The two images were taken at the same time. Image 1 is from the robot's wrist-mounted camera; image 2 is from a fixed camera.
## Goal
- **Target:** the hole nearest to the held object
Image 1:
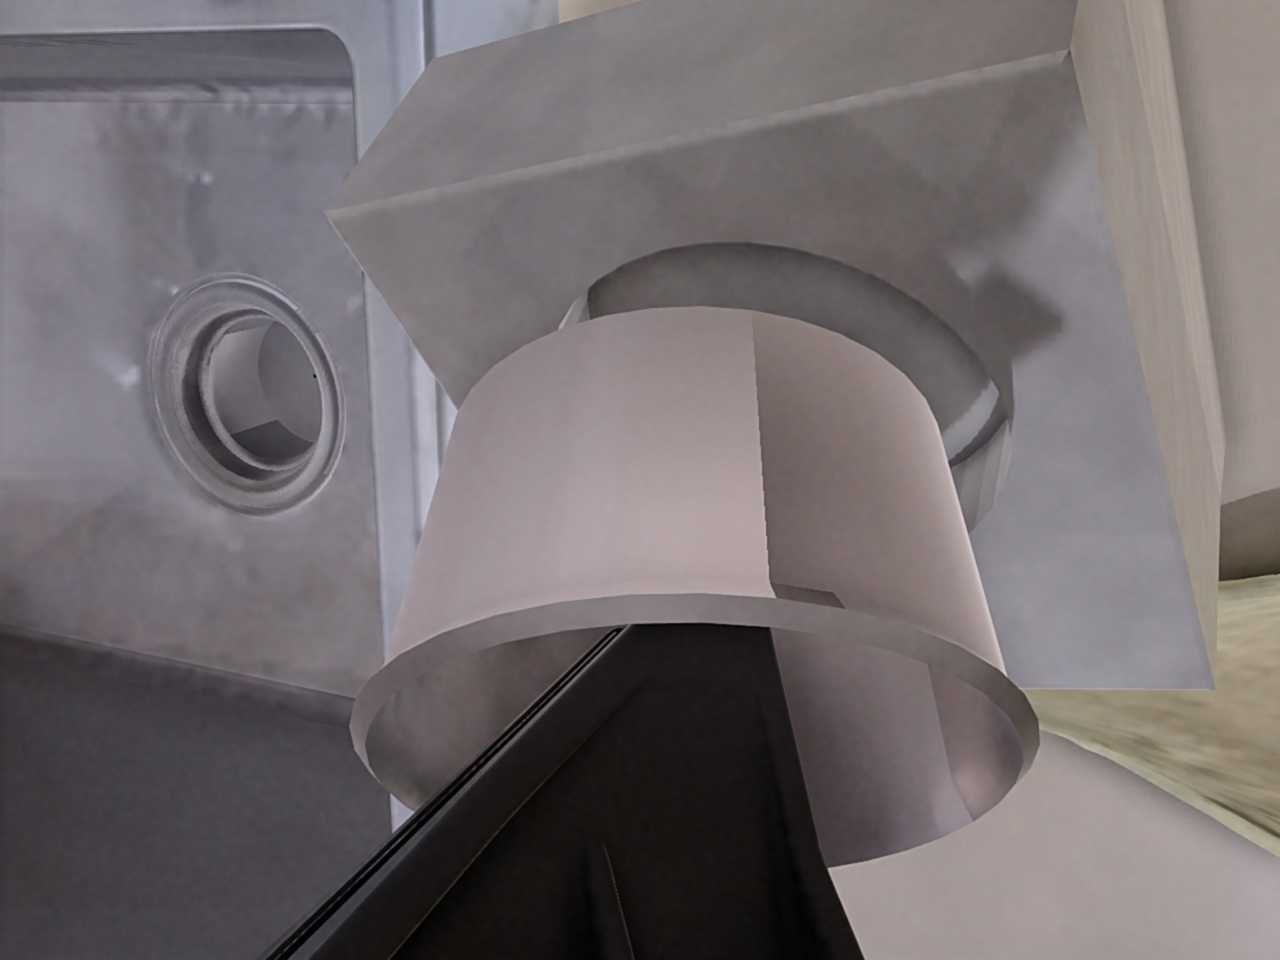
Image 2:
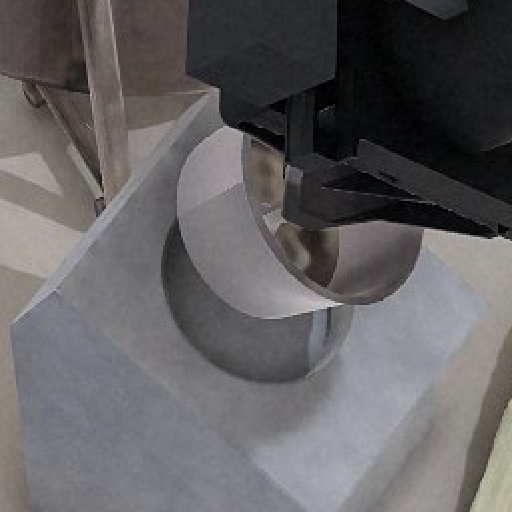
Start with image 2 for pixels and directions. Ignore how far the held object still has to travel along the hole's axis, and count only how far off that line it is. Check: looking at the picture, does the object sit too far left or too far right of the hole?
Too far left

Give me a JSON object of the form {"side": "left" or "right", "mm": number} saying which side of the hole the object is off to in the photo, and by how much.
{"side": "left", "mm": 11}

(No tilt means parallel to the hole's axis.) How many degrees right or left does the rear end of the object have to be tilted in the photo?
16° left.

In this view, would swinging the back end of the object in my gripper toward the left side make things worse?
No

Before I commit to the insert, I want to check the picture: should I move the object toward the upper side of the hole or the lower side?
Move it toward the lower side in the picture.

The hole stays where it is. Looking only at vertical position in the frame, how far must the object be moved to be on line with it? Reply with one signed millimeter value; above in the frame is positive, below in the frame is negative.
-9 mm

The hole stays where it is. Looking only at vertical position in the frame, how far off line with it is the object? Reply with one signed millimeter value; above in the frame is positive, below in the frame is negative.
+9 mm
